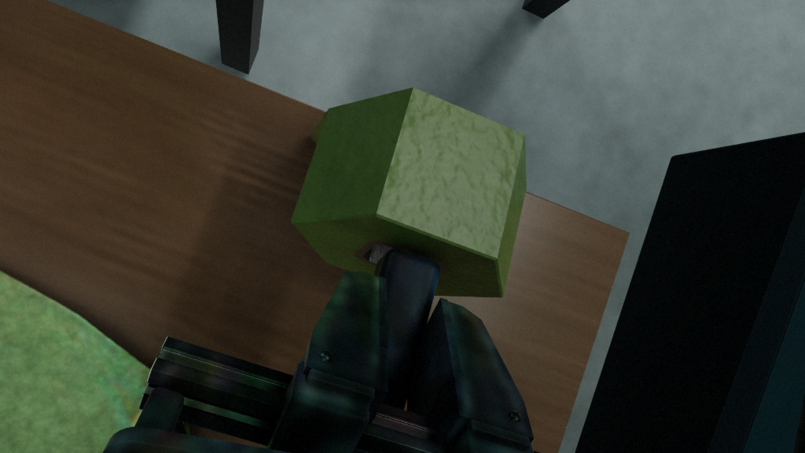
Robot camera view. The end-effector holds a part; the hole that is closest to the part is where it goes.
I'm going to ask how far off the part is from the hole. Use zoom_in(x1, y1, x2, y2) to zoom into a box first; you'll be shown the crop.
zoom_in(340, 190, 510, 360)
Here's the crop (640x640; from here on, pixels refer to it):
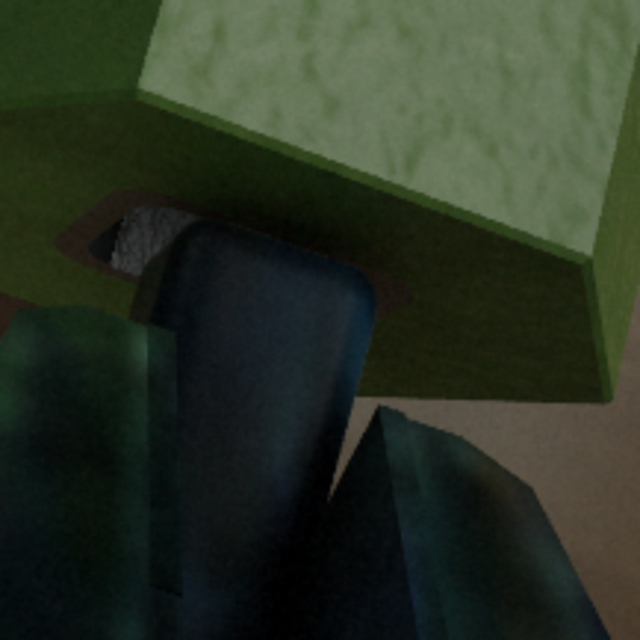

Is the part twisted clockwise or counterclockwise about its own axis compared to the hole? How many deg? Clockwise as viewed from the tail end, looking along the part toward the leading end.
counterclockwise, 4 degrees

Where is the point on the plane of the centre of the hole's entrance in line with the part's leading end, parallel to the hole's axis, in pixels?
[273, 230]

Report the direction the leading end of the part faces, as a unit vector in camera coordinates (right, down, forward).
[0.26, -0.91, 0.33]

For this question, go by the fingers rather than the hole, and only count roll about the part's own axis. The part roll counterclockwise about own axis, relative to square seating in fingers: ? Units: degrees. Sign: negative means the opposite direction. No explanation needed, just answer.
1

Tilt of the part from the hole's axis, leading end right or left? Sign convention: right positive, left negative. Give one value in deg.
1

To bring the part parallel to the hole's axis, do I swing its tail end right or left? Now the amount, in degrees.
right, 1 degree

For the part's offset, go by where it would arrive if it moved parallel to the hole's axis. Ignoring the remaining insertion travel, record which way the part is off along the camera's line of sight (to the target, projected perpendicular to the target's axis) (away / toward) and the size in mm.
Toward, 12.7 mm

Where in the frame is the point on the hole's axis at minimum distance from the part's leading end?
[221, 296]

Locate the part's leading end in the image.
[266, 258]

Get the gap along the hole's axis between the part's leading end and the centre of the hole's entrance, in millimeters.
2.2 mm

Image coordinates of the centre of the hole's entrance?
[228, 269]

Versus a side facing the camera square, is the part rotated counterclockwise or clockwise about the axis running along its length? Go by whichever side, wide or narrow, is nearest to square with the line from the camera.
clockwise

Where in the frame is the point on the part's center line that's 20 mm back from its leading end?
[191, 523]
